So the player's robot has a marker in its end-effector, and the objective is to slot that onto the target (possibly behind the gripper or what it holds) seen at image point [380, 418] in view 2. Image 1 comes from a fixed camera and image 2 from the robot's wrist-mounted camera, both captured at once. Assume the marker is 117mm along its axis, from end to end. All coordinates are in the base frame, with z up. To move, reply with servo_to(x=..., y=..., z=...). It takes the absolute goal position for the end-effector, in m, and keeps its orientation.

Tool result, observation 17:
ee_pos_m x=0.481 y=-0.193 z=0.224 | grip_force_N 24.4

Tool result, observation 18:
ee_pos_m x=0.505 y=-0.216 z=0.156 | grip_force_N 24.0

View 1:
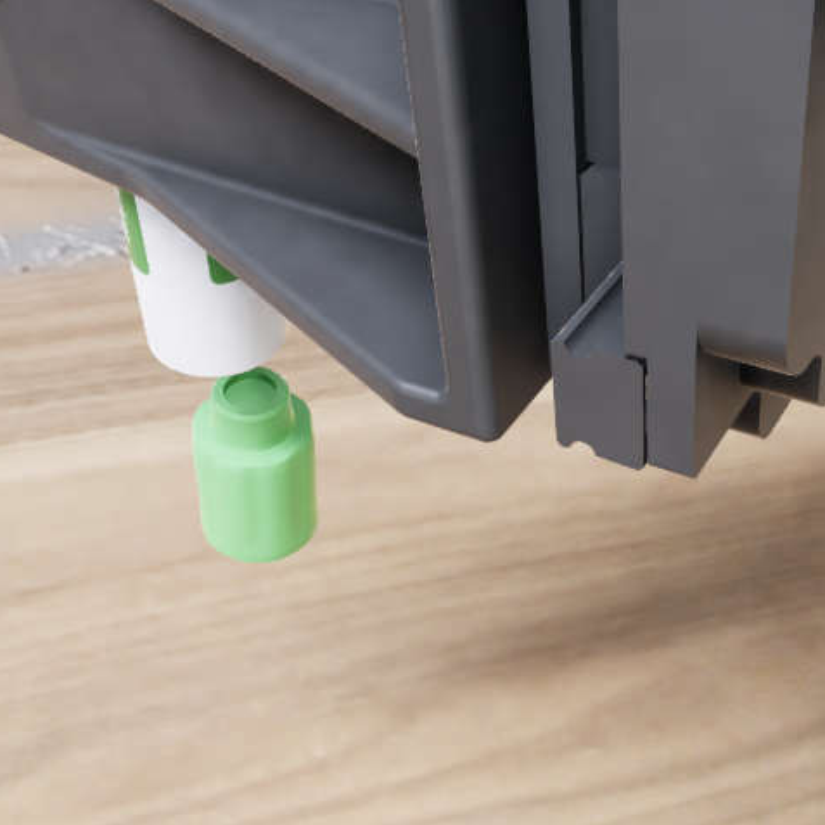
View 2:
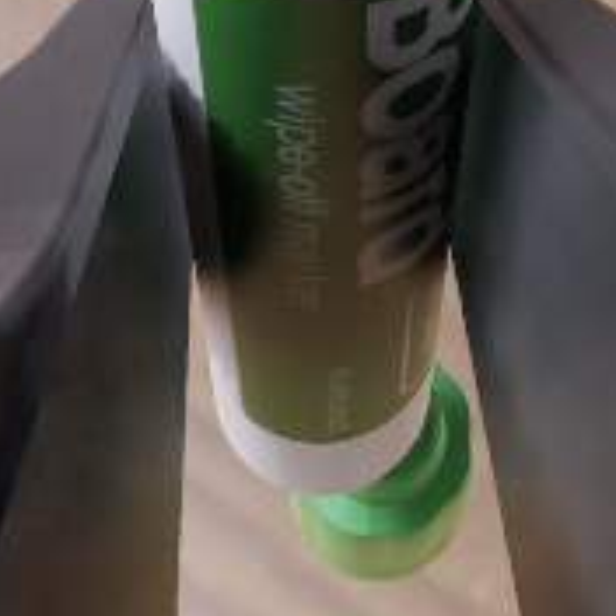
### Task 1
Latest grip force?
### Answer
24.0 N
